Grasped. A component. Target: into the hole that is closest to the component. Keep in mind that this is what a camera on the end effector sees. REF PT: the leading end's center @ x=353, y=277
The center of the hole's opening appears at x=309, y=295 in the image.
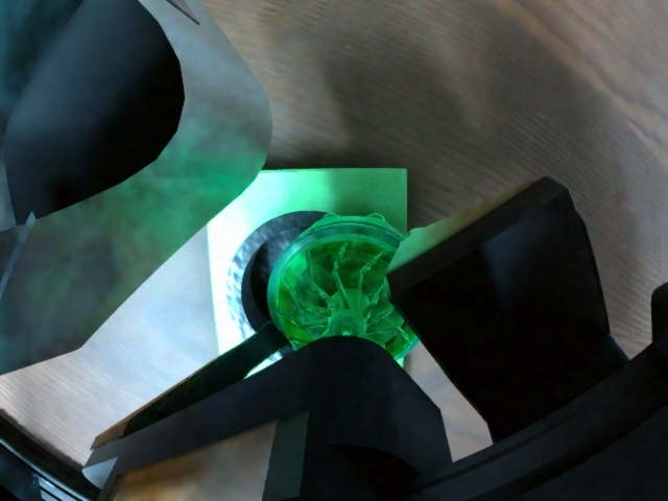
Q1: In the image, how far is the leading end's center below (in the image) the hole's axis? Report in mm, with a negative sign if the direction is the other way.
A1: -8
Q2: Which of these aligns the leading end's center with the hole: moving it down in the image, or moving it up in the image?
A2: down
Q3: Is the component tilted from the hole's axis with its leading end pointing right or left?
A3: right
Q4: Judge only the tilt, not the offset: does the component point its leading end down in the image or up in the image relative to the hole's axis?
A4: up
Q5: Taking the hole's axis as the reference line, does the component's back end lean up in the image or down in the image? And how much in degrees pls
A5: 12° down
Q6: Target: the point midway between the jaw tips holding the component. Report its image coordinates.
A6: x=355, y=288
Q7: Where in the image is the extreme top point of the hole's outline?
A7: x=308, y=226
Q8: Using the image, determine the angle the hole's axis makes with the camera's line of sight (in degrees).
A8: 16
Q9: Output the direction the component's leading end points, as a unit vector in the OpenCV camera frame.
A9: [0.11, -0.35, 0.93]
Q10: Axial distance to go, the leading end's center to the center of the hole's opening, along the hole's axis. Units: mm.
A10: 7 mm
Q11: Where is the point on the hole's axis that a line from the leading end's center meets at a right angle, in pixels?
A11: x=309, y=300
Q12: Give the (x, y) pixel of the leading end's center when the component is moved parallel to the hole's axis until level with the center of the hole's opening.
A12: x=351, y=272
